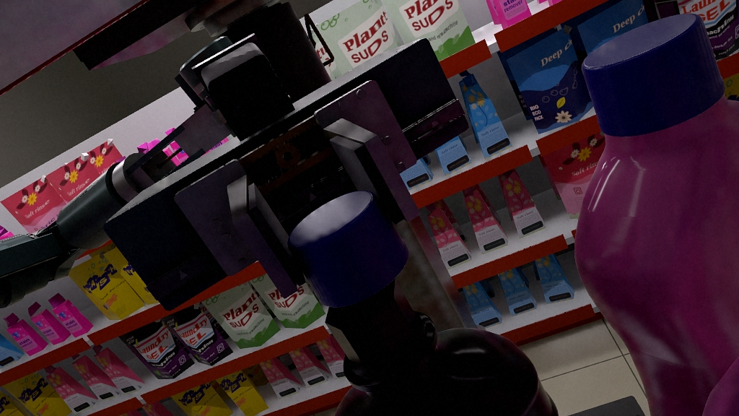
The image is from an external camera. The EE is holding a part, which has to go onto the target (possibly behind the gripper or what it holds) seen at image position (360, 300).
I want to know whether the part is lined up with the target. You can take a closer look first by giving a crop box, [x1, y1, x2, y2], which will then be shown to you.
[290, 220, 450, 380]
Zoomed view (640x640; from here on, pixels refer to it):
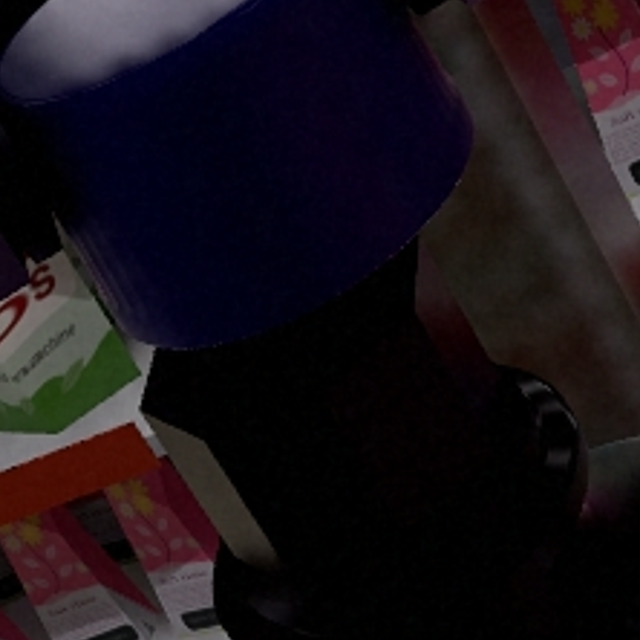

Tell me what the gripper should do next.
Move the part 4.8 mm left. Then slide it straight on.
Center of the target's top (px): (279, 323)
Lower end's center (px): (291, 209)
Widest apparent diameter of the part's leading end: 412 px
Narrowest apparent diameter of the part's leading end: 179 px
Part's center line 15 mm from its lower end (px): (186, 35)
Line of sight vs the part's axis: 64°
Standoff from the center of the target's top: 7.2 mm
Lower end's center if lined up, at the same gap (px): (232, 245)
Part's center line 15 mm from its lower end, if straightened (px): (188, 36)
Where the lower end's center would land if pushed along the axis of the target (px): (338, 288)
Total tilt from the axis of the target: 1°
